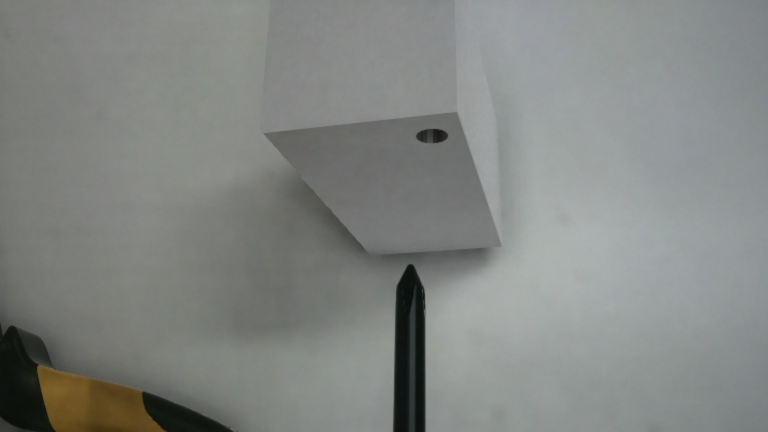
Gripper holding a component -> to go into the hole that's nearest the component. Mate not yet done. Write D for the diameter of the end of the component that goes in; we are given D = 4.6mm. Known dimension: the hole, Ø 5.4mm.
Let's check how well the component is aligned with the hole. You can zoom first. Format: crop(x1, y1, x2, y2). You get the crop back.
crop(150, 10, 570, 430)
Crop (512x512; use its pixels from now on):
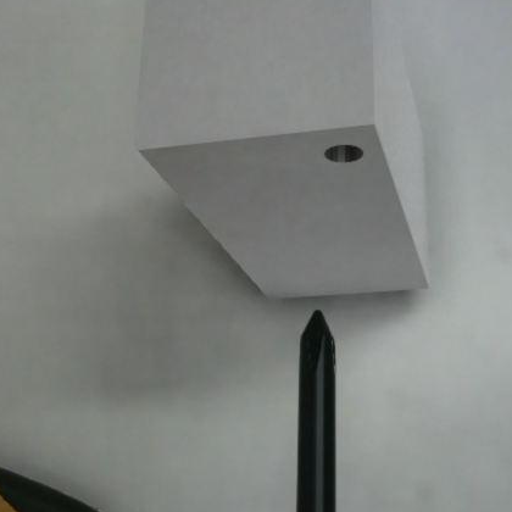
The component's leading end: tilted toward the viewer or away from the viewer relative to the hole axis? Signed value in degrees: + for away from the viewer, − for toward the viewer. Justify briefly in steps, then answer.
If it were straight, the component would be seen about 73° from end-on
It's seen about 68° from end-on
Its rear end leans 73 - 68 = 5° toward the viewer, so its leading end points away from the viewer
=> 5
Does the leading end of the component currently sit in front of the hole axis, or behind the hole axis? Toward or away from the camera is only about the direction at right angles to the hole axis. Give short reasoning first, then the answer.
Leading end at [317, 310], hole at [343, 153]
Gap along the axis ≈ 23.2 mm
Pushed straight in, it lands at [317, 146]
Its miss has a component of 7.3 px toward the viewer
Scale that way ≈ 3.34 px/mm
Offset = 7.3 / 3.34 = 2.2 mm
=> In front
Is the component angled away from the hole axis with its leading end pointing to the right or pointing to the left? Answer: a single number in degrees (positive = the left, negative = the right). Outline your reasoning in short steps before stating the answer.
Leading end at [317, 310]
20 mm back along its center line: [315, 469]
If it were straight, that would be at [318, 472]
The difference has a component of 2.0 px to the left
At about 8.47 px/mm, that's 2.0 / 8.47 = 0.2 mm
Its rear end leans asin(0.2 / 20) = 1° that way, so its leading end points to the right
=> -1
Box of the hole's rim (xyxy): [324, 144, 363, 162]
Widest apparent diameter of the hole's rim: 39 px
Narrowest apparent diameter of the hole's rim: 18 px
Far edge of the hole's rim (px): [343, 162]
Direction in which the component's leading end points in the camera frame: [0.03, -0.90, 0.43]
